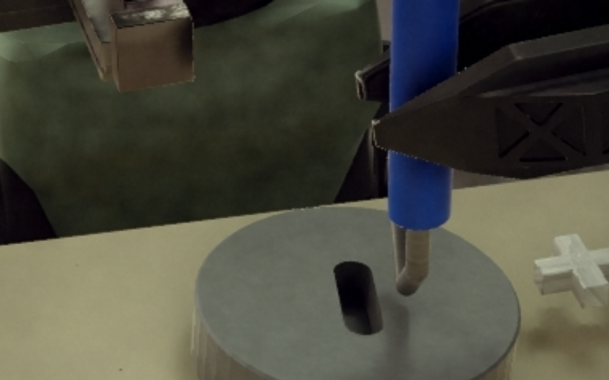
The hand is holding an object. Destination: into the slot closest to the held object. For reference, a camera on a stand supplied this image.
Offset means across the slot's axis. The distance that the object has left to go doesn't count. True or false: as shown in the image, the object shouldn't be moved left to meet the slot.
False
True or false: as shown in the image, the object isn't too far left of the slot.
True
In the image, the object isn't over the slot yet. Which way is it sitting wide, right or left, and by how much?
Right, 10 mm
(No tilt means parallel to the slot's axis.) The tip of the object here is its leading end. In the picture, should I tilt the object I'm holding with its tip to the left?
Yes
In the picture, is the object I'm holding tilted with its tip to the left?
No
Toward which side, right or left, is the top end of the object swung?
left
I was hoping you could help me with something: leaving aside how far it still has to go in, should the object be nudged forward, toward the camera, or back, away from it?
back
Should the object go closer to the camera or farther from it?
Farther
